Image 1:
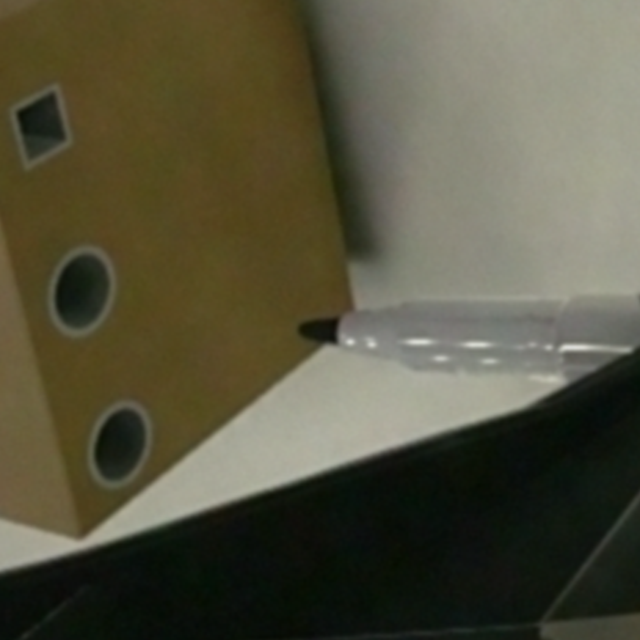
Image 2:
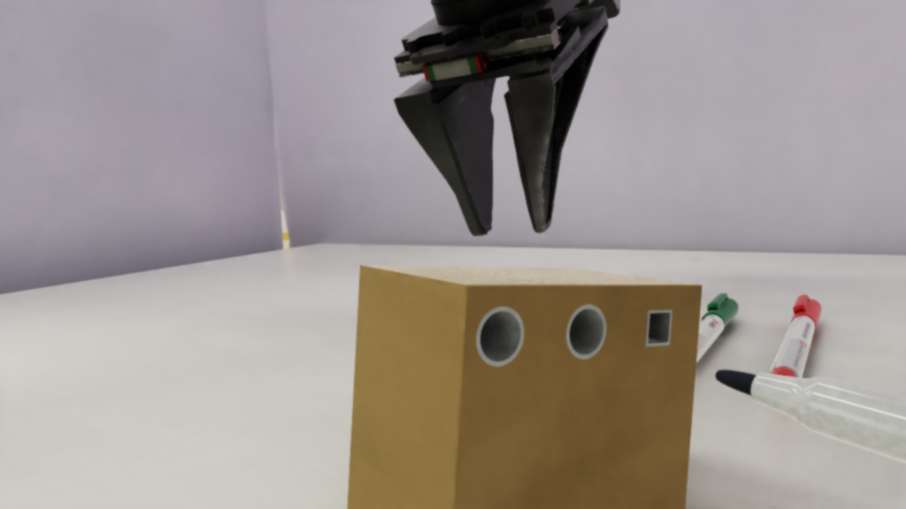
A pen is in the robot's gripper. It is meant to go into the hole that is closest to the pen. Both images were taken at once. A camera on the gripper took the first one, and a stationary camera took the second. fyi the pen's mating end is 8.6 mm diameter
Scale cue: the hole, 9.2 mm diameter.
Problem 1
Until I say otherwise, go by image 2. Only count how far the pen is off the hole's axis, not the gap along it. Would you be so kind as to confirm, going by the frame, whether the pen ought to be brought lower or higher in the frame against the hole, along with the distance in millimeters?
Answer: Higher, 2 mm
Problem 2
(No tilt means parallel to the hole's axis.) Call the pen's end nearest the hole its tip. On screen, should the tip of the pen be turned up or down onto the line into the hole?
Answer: down
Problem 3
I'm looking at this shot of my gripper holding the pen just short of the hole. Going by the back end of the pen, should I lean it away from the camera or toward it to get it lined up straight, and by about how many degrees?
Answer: Toward the camera, 7°
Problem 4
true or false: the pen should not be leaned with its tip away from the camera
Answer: false
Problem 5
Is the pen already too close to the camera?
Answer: Yes
